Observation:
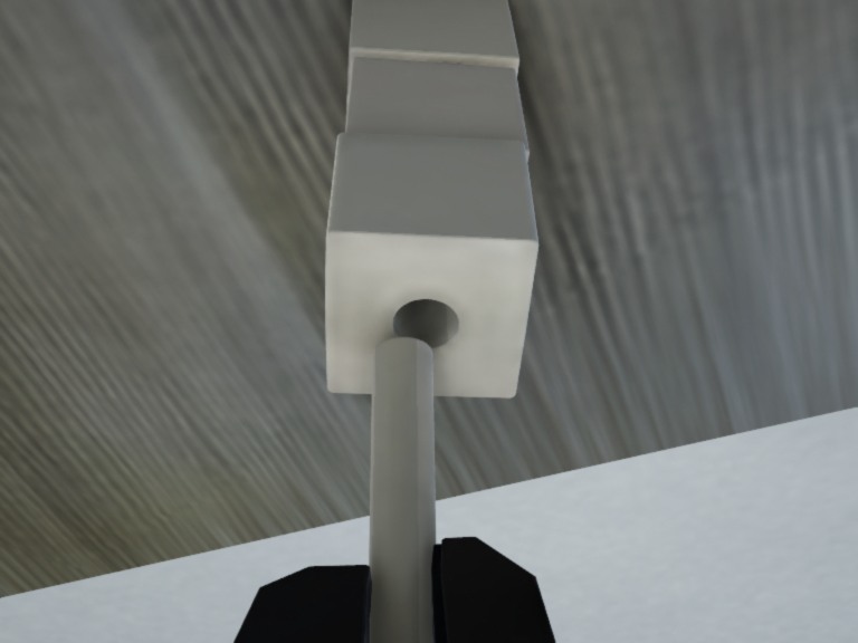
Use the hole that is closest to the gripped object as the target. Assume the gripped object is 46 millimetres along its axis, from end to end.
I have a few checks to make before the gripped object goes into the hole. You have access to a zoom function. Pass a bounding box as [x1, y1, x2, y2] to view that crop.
[230, 250, 580, 600]
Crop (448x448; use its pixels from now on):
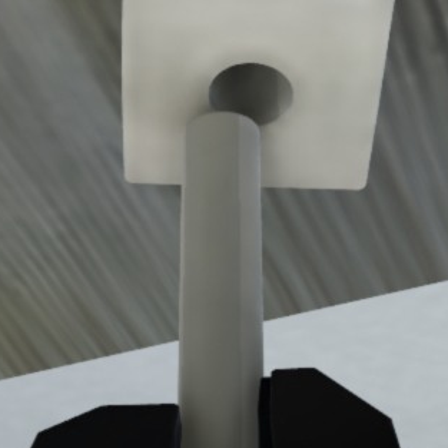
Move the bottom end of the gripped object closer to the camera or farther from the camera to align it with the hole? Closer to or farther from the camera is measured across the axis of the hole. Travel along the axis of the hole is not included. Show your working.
Leading end at (220, 129), hole at (250, 96)
Gap along the axis ≈ 2.1 mm
Pushed straight in, it lands at (221, 116)
Its miss has a component of 20.0 px farther from the camera
Scale that way ≈ 6.6 px/mm
Offset = 20.0 / 6.6 = 3.0 mm
Final answer: closer
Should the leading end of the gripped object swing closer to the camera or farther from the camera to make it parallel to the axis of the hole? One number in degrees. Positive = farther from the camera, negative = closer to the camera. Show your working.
If it were straight, the gripped object would be seen about 43° from end-on
It's seen about 60° from end-on
Its rear end leans 60 - 43 = 17° farther from the camera, so its leading end points closer to the camera
Final answer: 17
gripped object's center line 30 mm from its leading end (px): (221, 387)
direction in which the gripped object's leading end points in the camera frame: [-0.01, -0.85, 0.53]
